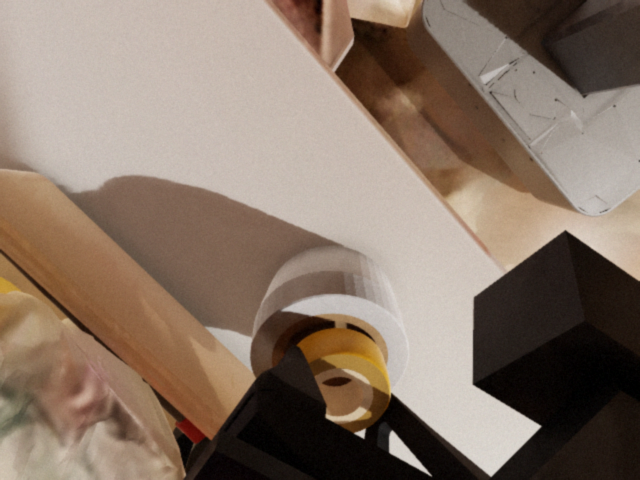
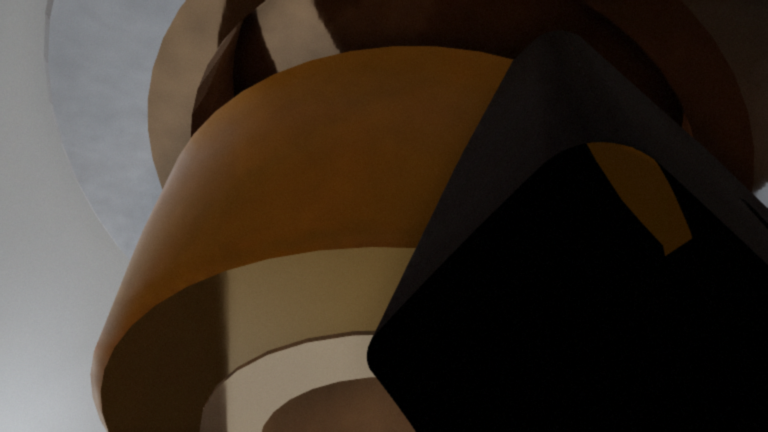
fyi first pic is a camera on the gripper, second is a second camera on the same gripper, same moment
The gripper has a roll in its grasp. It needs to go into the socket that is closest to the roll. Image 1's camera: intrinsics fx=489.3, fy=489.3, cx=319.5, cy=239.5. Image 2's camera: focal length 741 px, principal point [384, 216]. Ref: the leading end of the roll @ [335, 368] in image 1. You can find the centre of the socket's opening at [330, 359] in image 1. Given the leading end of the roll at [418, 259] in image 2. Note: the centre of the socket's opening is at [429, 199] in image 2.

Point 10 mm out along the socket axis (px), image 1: [331, 376]
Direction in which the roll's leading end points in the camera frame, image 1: [-0.04, -0.39, 0.92]
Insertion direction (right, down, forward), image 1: [-0.03, -0.49, 0.87]
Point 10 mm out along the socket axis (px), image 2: [411, 281]
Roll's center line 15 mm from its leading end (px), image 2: [409, 414]
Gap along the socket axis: 5 mm
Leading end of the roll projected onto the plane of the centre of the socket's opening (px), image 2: [427, 217]
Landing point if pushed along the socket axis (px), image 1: [334, 359]
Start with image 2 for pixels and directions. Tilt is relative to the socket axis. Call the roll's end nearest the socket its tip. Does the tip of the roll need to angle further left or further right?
Further right
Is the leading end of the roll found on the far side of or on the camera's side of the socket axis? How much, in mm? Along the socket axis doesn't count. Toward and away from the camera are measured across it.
Far side, 2 mm
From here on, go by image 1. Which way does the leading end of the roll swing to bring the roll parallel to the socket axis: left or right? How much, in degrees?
Right, 0.8°
